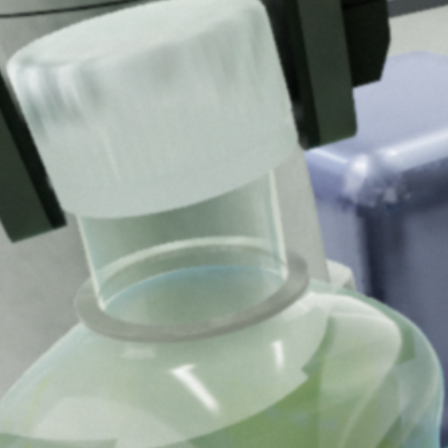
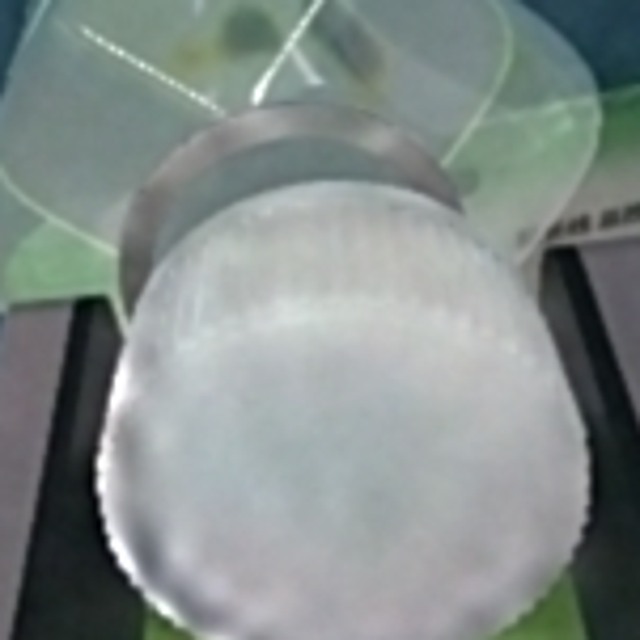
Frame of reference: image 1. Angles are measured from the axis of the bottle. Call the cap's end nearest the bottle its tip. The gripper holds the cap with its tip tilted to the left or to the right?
The tip is tilted to the right.

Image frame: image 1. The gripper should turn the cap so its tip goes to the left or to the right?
So the tip goes to the left.

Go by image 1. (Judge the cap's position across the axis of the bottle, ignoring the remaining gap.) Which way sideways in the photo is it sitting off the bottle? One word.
right

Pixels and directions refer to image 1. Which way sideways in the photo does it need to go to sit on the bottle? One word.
left
